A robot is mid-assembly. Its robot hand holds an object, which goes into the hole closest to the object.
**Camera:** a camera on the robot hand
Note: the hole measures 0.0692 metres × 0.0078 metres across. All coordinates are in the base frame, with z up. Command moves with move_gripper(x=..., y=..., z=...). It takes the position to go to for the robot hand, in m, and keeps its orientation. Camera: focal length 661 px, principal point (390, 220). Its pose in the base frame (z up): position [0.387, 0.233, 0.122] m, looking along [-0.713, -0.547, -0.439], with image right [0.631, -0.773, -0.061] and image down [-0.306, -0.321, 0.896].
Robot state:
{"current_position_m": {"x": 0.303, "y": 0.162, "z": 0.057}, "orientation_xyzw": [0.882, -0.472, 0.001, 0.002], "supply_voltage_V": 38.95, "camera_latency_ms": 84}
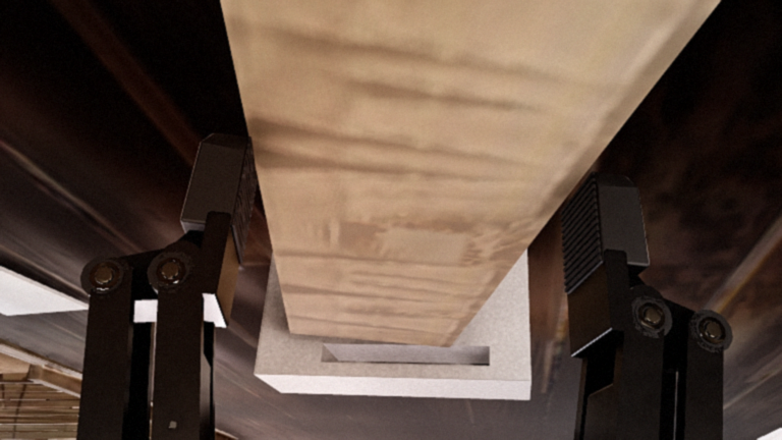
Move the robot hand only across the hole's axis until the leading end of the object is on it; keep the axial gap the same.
move_gripper(x=0.312, y=0.154, z=0.061)
